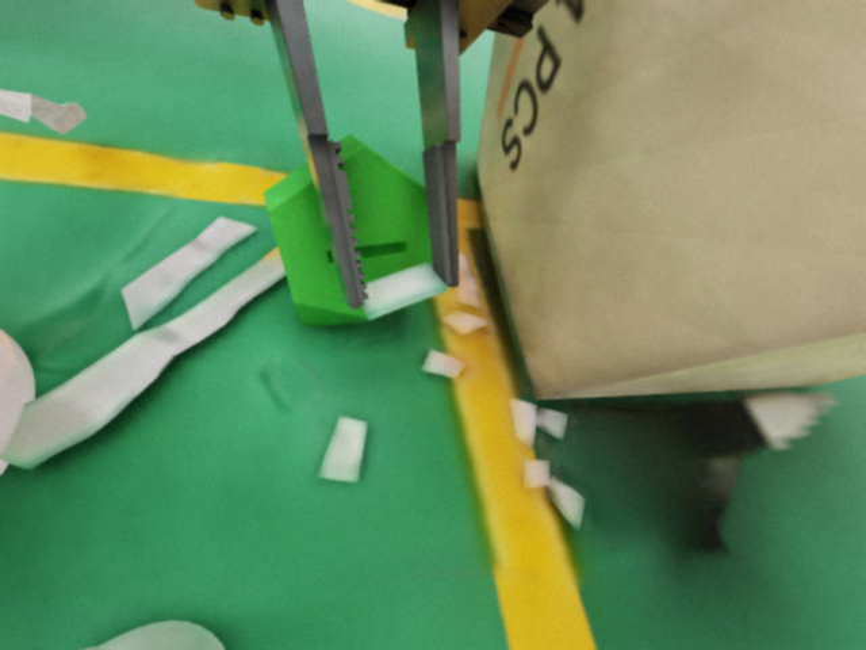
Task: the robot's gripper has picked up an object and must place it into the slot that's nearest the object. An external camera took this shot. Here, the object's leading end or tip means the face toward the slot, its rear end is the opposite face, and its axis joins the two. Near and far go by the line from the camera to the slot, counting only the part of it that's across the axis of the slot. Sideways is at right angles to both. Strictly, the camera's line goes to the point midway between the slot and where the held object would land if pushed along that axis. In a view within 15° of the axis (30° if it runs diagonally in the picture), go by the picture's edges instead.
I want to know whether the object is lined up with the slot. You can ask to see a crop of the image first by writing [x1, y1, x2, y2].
[280, 180, 460, 360]
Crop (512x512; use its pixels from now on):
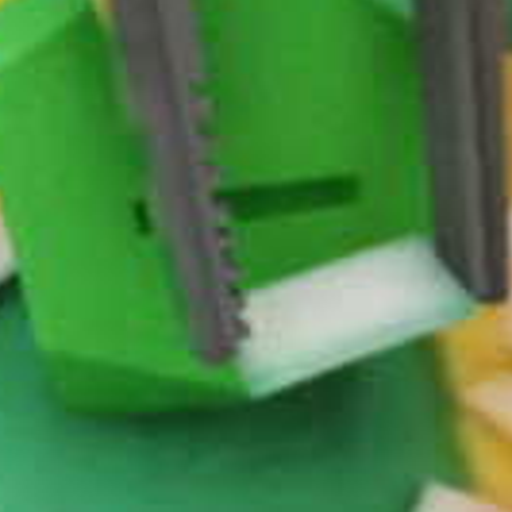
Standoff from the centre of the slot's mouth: 21.9 mm
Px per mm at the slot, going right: 5.6
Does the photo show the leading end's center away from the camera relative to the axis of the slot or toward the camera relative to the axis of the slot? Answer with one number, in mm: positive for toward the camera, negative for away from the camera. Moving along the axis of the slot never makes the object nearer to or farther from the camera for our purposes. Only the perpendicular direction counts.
-3.6
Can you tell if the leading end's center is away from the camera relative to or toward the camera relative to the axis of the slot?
Away
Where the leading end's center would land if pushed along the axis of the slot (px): [274, 210]
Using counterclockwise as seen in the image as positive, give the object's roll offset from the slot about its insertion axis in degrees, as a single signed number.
9
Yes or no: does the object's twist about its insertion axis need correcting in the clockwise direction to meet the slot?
Yes
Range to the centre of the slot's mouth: 14.6 cm
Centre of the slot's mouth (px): [254, 202]
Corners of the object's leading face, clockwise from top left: [206, 301], [421, 231], [421, 246], [211, 316]
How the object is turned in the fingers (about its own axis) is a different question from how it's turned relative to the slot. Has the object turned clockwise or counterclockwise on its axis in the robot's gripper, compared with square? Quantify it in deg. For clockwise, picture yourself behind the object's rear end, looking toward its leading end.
Counterclockwise, 9 degrees
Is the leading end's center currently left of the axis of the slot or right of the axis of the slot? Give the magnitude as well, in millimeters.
Right, 2.2 mm
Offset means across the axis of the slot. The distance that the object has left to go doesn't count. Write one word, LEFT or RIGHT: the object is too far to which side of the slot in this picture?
RIGHT
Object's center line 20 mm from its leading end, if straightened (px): [370, 341]
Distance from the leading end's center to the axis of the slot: 4.2 mm
